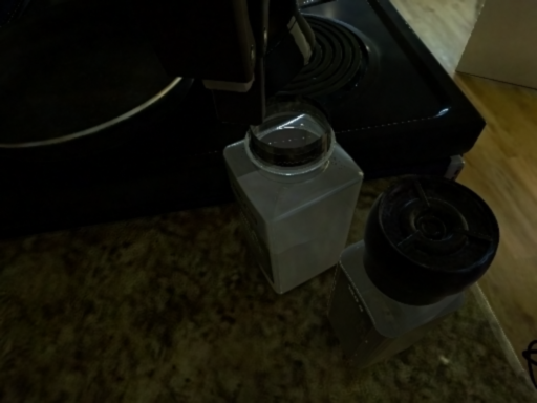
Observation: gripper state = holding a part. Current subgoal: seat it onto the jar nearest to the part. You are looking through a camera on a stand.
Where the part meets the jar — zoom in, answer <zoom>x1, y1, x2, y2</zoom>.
<zoom>180, 30, 370, 220</zoom>
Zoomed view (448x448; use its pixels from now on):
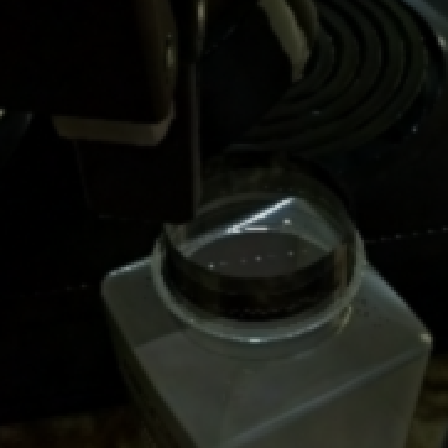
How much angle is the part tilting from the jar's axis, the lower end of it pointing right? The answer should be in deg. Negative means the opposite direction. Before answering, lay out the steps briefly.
Lower end at (199, 87)
10 mm back along its center line: (172, 47)
If it were straight, that would be at (195, 41)
The difference has a component of 23.1 px left
At about 5.03 px/mm, that's 23.1 / 5.03 = 4.6 mm
Its rear end leans asin(4.6 / 10) = 27° that way, so its lower end points right
=> 27
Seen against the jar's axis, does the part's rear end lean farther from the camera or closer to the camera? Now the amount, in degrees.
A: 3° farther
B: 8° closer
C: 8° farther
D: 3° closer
A
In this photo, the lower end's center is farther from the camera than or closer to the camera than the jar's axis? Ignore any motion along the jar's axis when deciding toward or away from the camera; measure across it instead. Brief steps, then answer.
Lower end at (199, 87), jar at (256, 210)
Gap along the axis ≈ 35.5 mm
Pushed straight on, it lands at (210, 218)
Its miss has a component of 4.9 px closer to the camera
Scale that way ≈ 2.77 px/mm
Offset = 4.9 / 2.77 = 1.8 mm
=> closer
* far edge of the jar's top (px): (251, 147)
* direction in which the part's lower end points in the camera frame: [0.52, 0.52, 0.67]
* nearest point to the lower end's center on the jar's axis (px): (252, 78)
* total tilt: 27°
